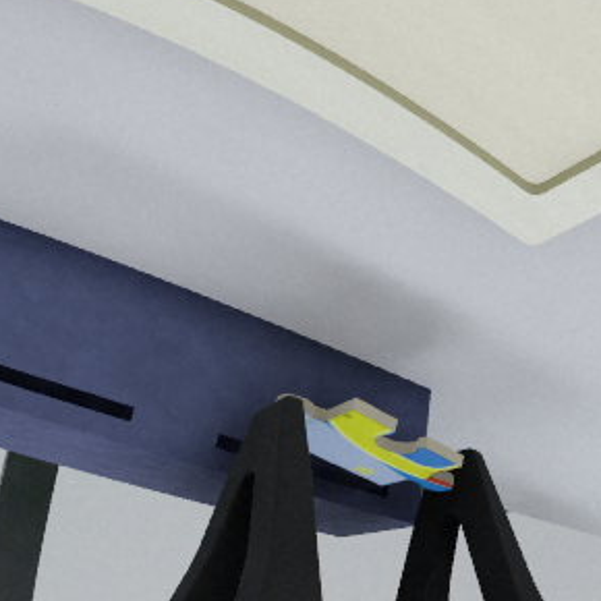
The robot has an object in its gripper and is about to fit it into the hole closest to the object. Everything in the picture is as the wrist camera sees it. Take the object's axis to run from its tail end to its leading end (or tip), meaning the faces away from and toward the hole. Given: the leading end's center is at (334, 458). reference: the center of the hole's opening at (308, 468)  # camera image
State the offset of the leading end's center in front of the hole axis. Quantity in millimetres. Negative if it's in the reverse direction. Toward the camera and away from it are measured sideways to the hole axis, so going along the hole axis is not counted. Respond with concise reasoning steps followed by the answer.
Leading end at (334, 458), hole at (308, 468)
Gap along the axis ≈ 6.5 mm
Pushed straight in, it lands at (320, 463)
Its miss has a component of 13.1 px away from the viewer
Scale that way ≈ 3.49 px/mm
Offset = 13.1 / 3.49 = 3.8 mm
So: -3.8
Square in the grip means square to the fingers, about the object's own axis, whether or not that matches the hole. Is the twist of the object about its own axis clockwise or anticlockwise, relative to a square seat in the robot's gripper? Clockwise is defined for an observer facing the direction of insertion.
Clockwise
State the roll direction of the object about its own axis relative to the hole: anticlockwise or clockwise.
Clockwise
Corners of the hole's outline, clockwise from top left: (218, 433), (388, 485), (387, 498), (215, 447)
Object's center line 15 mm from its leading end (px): (372, 446)
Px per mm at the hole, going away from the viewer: 3.5
